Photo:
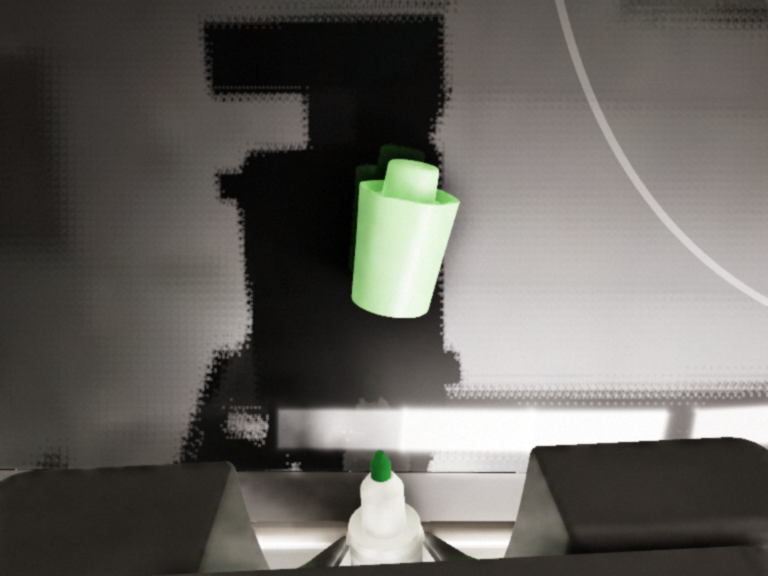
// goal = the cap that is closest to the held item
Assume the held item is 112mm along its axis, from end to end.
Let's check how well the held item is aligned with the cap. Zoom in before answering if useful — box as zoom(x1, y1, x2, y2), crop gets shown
zoom(190, 156, 610, 576)
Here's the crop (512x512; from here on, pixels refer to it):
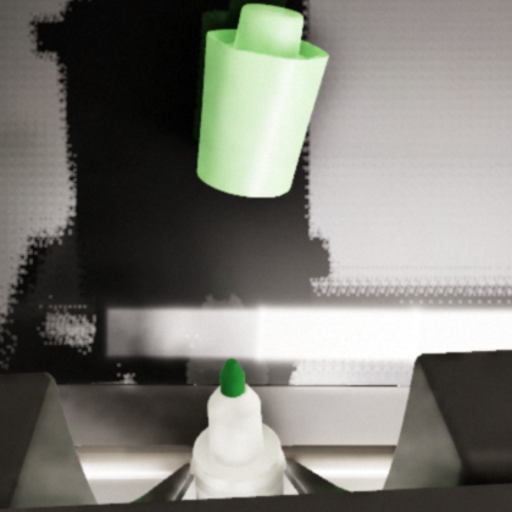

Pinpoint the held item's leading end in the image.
[231, 360]

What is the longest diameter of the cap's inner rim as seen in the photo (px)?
86 px

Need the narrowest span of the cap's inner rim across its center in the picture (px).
30 px

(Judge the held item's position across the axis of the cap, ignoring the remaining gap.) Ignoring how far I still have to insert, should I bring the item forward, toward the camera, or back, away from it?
I should bring it back.

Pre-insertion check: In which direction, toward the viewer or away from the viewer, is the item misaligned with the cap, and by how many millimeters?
Toward the viewer, 6.5 mm

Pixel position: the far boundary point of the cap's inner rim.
[246, 164]

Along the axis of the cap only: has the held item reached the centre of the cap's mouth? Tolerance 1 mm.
no

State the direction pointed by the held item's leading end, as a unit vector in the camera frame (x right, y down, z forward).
[-0.05, -0.92, -0.39]

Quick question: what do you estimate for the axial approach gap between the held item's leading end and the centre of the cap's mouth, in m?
0.0306 m

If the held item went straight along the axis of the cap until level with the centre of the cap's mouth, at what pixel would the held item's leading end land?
[261, 196]

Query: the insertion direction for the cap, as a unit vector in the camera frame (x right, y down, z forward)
[0.16, -0.93, -0.33]

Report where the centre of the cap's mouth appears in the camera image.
[243, 178]

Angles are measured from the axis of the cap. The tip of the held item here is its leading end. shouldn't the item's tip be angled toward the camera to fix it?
no

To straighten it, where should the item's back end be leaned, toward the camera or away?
It should be leaned toward the camera.

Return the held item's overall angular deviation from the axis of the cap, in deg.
13 degrees
